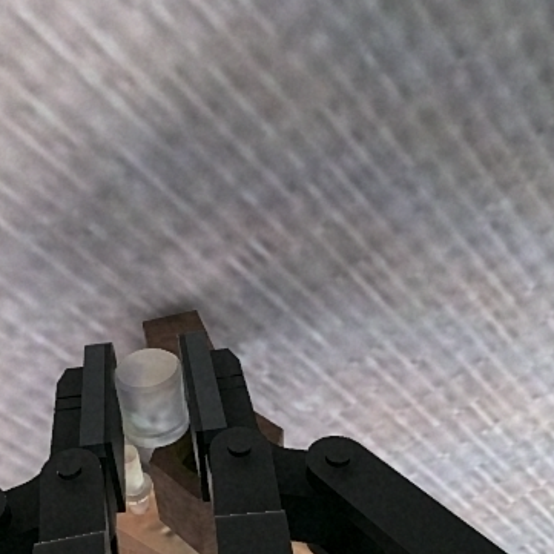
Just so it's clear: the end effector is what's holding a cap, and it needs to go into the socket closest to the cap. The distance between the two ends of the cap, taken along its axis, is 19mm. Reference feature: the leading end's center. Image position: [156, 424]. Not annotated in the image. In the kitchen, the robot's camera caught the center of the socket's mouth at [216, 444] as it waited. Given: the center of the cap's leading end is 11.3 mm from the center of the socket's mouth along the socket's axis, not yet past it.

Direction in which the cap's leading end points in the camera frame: [0.09, 0.82, 0.56]
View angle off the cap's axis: 48°
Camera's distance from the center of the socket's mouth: 19.2 cm
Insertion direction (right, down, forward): [0.10, 0.78, 0.61]
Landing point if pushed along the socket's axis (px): [161, 454]
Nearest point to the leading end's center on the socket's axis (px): [213, 414]
